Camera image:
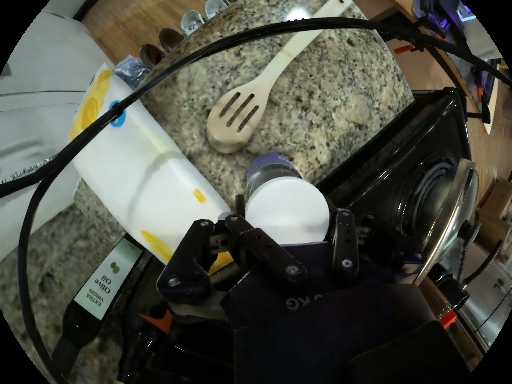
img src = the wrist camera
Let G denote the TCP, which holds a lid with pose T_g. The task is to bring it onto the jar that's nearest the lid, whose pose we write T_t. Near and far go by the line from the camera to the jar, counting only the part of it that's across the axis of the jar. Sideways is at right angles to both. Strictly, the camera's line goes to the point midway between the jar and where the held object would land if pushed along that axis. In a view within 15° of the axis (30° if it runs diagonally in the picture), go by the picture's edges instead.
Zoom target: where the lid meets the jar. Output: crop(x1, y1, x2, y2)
crop(200, 120, 350, 270)
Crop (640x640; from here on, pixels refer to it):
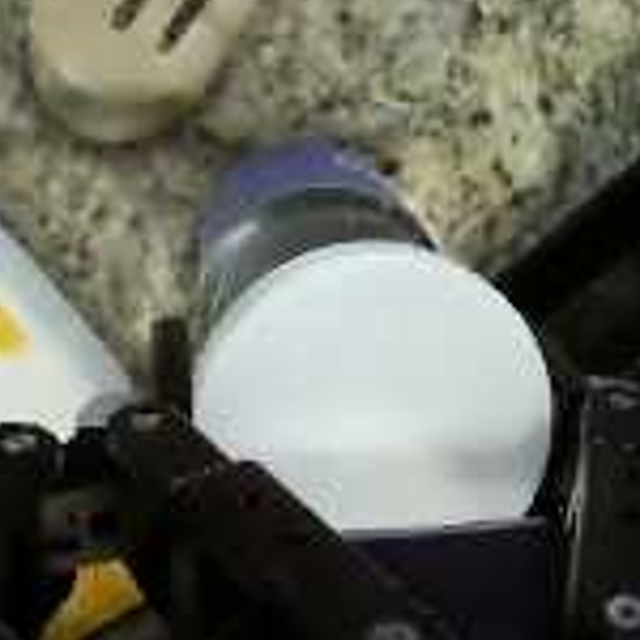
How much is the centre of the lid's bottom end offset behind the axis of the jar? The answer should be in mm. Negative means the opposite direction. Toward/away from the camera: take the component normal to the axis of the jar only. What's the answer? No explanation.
-4
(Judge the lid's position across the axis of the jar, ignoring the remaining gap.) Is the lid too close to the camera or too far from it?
Too close
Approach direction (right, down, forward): [-0.05, -0.37, 0.93]
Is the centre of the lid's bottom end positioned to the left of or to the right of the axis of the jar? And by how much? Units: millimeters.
0 mm
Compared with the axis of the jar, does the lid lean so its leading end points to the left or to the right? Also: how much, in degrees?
Left, 5 degrees
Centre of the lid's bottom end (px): (366, 423)
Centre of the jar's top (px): (335, 340)
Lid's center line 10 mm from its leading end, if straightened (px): (377, 453)
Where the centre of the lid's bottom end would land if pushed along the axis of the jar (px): (329, 326)
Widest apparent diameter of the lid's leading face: 357 px
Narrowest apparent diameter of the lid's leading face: 331 px
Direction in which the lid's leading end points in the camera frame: [-0.07, -0.18, 0.98]
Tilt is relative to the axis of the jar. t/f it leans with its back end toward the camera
true
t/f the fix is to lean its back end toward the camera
false
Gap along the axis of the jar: 45 mm
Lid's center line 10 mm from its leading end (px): (379, 442)
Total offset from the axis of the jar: 4 mm
